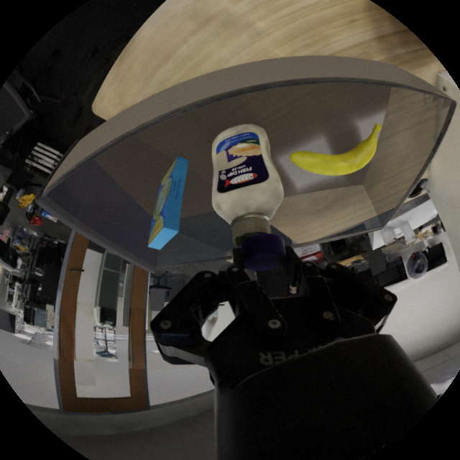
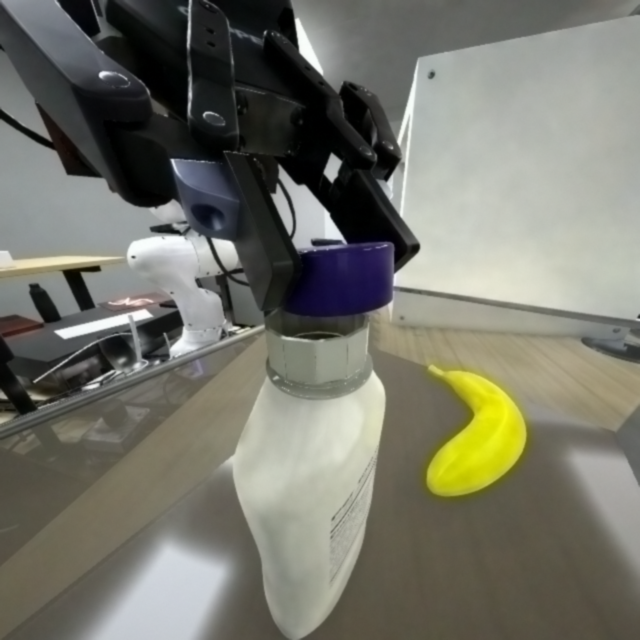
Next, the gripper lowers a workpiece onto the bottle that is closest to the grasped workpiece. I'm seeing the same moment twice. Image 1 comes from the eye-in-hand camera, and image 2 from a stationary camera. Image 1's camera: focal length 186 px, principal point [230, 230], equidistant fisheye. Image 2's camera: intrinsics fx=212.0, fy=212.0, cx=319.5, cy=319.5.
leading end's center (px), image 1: [261, 245]
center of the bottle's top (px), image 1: [252, 241]
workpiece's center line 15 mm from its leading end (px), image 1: [263, 260]
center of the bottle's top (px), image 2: [317, 316]
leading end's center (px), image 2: [332, 298]
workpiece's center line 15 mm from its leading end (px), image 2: [329, 255]
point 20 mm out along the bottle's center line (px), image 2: [314, 257]
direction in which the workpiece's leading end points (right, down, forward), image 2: [0.08, 0.93, 0.35]
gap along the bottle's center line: 4.9 mm
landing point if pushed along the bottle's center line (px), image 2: [332, 311]
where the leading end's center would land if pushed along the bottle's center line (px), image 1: [261, 240]

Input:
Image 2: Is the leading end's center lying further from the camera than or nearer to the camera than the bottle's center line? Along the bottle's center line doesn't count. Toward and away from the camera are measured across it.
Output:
further

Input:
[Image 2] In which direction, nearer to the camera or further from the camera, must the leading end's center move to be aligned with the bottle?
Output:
nearer

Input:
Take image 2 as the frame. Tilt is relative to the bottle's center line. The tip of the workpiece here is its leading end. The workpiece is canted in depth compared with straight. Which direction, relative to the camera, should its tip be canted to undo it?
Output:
Away from the camera

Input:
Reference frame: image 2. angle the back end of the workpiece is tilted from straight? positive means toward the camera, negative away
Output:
-2.4°
